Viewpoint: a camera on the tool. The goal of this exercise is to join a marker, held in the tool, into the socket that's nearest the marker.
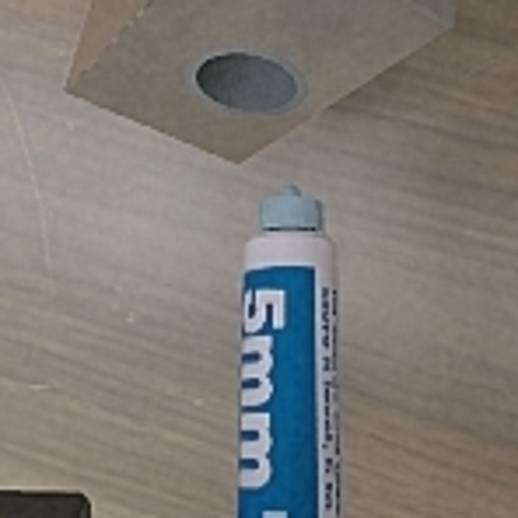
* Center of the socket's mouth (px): (246, 83)
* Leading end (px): (290, 184)
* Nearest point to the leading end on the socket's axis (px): (231, 175)
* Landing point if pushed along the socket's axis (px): (301, 91)
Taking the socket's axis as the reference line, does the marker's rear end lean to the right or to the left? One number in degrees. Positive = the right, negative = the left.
7
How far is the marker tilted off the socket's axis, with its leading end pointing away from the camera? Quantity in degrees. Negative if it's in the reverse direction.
-10
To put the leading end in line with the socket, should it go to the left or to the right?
Left
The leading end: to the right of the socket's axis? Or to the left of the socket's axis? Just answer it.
Right
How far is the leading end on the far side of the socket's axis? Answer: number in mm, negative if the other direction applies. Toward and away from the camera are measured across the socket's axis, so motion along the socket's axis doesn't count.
0
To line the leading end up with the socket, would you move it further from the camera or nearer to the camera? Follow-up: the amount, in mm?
0 mm
